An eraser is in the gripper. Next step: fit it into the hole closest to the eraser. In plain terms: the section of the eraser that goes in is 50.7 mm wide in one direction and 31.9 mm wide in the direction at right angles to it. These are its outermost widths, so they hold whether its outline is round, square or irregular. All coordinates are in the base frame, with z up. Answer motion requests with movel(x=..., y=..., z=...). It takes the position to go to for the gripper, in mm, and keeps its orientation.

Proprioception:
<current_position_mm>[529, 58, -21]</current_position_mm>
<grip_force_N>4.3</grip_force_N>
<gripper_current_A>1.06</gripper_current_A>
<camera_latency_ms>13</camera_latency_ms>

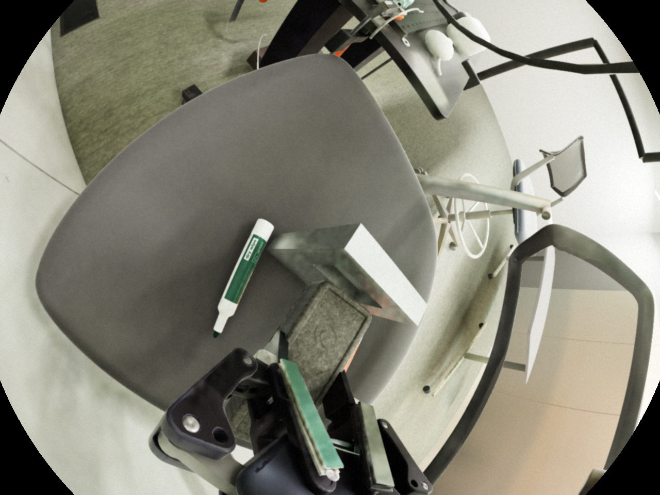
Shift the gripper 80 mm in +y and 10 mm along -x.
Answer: movel(x=519, y=138, z=-21)
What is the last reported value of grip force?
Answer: 4.3 N
